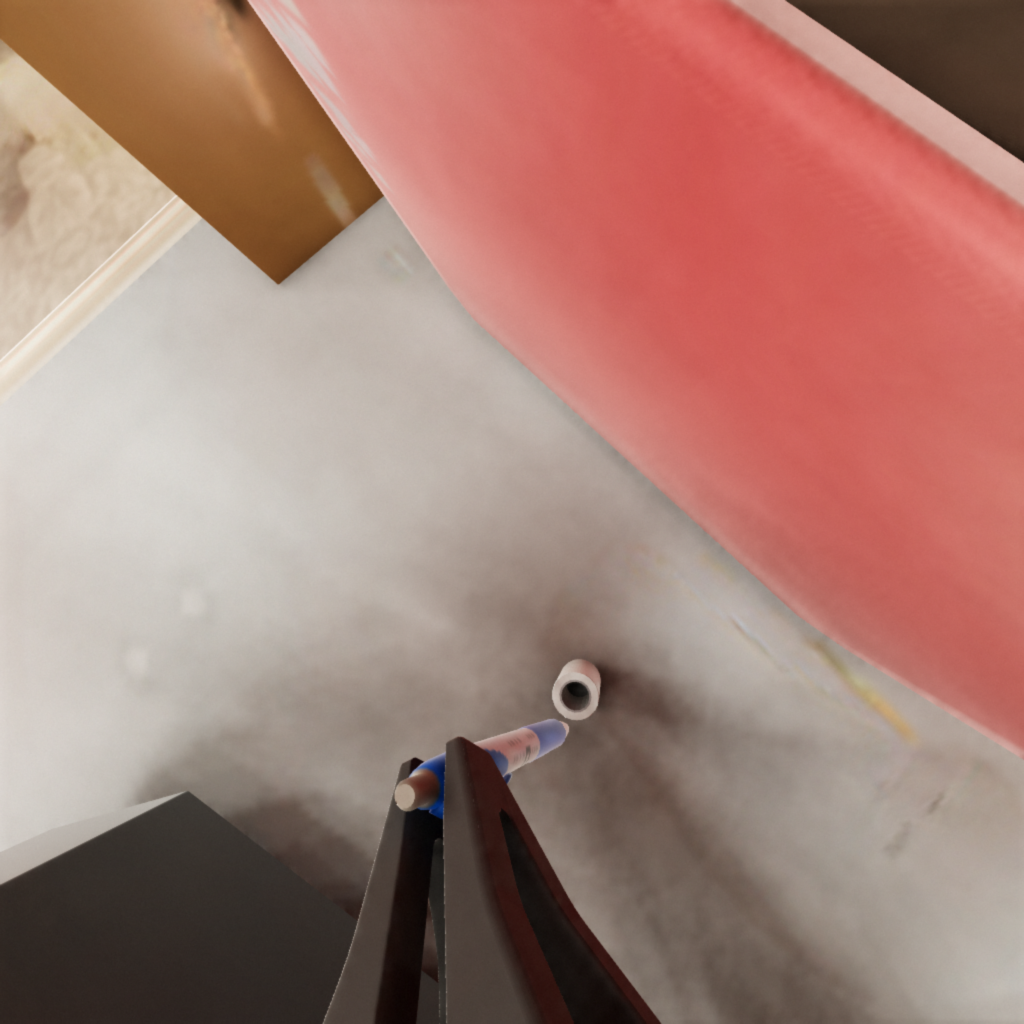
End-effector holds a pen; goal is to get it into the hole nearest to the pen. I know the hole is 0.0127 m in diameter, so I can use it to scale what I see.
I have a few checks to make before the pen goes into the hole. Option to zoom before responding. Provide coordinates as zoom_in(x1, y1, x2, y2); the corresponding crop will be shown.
zoom_in(520, 670, 650, 800)
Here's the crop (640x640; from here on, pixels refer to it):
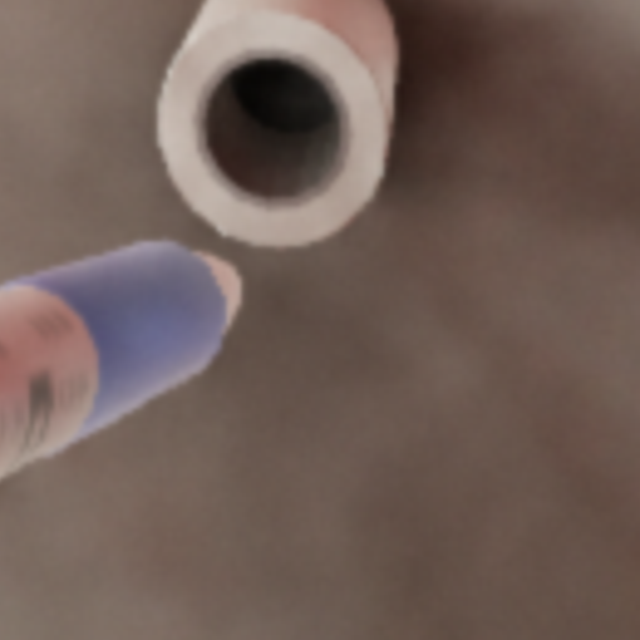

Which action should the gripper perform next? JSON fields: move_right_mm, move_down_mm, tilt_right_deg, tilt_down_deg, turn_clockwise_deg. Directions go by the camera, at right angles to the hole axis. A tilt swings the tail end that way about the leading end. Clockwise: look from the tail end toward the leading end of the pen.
{"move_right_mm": 3.1, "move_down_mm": -7.7, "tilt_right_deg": 6, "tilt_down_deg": 10, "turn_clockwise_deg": 0}
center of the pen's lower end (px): (216, 287)
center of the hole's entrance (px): (272, 128)
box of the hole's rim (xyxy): [204, 58, 340, 198]
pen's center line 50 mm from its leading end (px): (67, 354)
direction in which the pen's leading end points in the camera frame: [0.29, 0.29, 0.91]
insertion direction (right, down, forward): [0.18, 0.12, 0.97]

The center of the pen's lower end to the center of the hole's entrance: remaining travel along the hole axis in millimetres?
Hard to tell when looking along the axis: about 2 to 29 mm. A look from the side would settle it.
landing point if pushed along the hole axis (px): (240, 211)
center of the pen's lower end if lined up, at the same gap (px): (252, 195)
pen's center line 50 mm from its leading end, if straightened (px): (150, 502)
